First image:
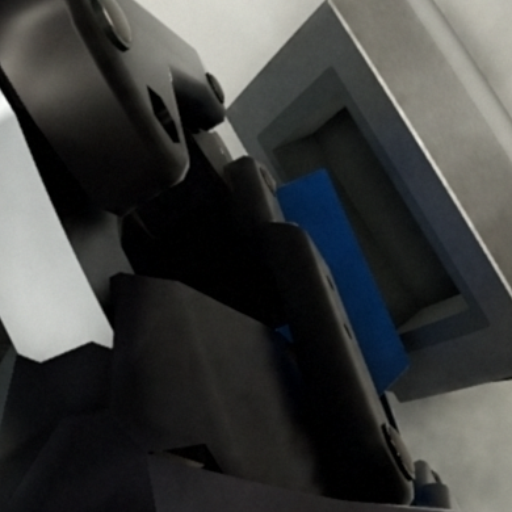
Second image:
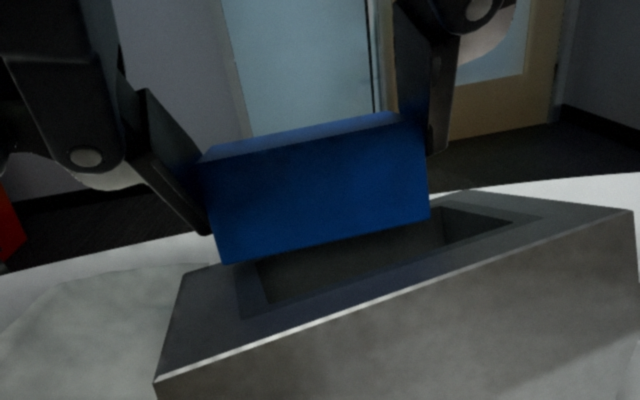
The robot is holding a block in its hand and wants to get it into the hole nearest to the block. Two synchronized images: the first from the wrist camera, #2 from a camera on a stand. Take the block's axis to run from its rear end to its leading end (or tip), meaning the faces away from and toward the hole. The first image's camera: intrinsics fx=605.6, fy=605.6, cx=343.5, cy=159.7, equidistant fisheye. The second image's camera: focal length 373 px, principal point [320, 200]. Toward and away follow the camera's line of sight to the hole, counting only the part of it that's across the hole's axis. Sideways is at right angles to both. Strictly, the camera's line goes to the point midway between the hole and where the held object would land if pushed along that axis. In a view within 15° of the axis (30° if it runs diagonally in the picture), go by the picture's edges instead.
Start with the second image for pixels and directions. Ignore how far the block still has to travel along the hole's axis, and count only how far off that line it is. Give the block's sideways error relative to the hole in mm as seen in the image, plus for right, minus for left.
-13 mm
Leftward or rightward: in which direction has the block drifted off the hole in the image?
Leftward
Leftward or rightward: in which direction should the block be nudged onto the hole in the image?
Rightward
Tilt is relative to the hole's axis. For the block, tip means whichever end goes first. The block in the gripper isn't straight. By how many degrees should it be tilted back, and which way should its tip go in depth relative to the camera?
9°, tip toward the camera
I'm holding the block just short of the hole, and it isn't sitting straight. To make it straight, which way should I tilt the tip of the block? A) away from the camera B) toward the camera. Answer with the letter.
B
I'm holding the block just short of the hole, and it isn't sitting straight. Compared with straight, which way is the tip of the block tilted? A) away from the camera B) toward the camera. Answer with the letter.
A
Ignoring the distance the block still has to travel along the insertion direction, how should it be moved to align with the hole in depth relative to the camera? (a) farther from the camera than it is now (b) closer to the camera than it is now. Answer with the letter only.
b
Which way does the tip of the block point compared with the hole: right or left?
Left
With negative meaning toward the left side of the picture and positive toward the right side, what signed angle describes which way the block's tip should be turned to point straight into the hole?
+3°
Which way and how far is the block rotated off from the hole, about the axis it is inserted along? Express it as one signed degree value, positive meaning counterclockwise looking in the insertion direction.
-10°
